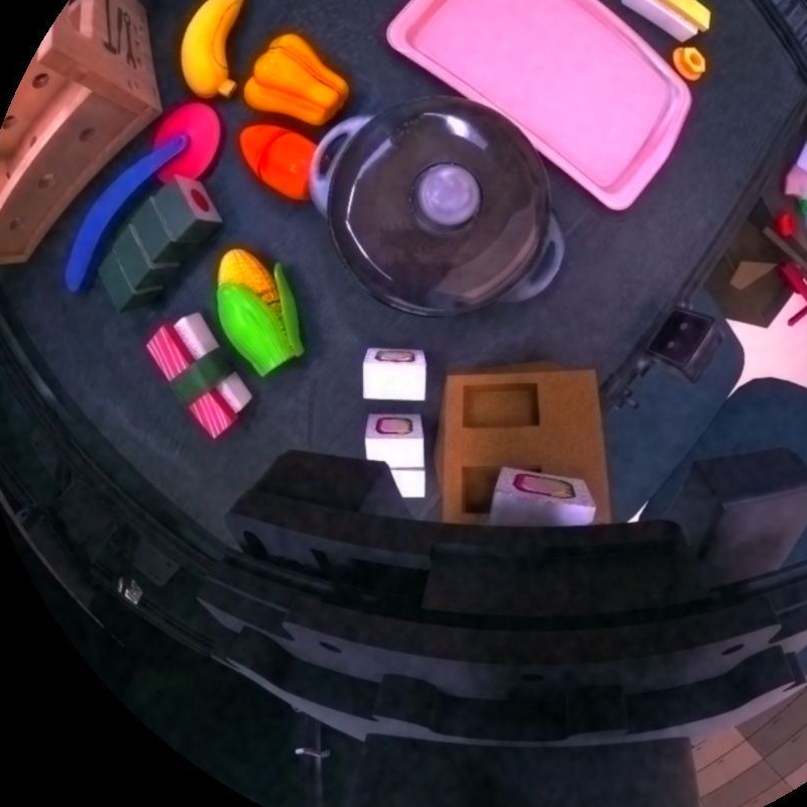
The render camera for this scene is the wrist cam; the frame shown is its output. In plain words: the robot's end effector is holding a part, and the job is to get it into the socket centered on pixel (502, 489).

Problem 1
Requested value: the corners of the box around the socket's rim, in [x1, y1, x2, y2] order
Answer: [461, 464, 544, 513]
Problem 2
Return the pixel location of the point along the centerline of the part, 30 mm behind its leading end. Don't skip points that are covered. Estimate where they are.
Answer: (539, 520)
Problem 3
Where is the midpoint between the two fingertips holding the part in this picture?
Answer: (532, 524)
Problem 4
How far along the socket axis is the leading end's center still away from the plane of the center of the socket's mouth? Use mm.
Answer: Unclear from nearly end-on: about 5 to 25 mm. A side view would help.
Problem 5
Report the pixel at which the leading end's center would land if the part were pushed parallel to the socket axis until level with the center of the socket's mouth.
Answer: (538, 496)
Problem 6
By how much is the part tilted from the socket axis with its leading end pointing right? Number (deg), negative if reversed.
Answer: 1
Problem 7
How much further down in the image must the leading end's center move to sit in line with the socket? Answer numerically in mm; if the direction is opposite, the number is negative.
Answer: -3.8
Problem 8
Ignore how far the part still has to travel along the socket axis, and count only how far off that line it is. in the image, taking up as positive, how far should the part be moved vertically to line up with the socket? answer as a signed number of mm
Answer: +3.8 mm
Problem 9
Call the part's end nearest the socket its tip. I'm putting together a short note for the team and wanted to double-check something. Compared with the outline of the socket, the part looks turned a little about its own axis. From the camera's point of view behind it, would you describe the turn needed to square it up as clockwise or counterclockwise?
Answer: Counterclockwise
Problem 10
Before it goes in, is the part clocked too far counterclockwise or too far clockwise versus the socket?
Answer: clockwise
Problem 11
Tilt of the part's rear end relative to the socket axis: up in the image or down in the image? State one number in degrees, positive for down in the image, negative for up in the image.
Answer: 24
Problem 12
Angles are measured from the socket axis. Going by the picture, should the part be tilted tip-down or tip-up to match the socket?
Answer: tip-down
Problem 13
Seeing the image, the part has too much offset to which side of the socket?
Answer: The right
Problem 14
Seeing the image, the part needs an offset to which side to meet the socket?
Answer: The left
